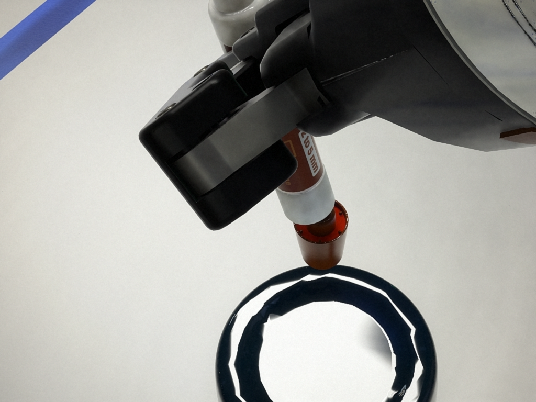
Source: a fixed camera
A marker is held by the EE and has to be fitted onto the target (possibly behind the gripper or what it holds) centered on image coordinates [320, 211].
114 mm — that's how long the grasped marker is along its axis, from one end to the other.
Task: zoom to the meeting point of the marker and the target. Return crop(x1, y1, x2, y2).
crop(250, 120, 390, 260)
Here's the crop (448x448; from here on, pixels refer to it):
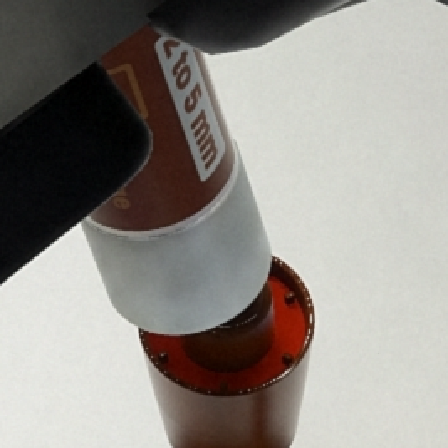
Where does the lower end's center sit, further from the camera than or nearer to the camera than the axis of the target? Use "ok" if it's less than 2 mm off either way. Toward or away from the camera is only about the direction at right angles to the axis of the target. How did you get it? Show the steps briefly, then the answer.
Lower end at (189, 269), target at (224, 293)
Gap along the axis ≈ 6.0 mm
Pushed straight on, it lands at (191, 298)
Its miss has a component of 4.1 px nearer to the camera
Scale that way ≈ 8.08 px/mm
Offset = 4.1 / 8.08 = 0.5 mm
=> ok
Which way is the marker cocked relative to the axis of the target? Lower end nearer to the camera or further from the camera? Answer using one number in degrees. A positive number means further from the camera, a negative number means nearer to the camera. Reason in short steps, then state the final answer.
Lower end at (189, 269)
30 mm back along its center line: (121, 80)
If it were straight, that would be at (179, 111)
The difference has a component of 39.5 px further from the camera
At about 8.41 px/mm, that's 39.5 / 8.41 = 4.7 mm
Its top leans asin(4.7 / 30) = 9° that way, so its lower end points nearer to the camera
=> -9
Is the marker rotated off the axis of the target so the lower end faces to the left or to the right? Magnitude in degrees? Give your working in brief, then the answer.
Lower end at (189, 269)
30 mm back along its center line: (121, 80)
If it were straight, that would be at (179, 111)
The difference has a component of 56.6 px to the left
At about 10.16 px/mm, that's 56.6 / 10.16 = 5.6 mm
Its top leans asin(5.6 / 30) = 11° that way, so its lower end points to the right
=> Right, 11°
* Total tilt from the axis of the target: 14°
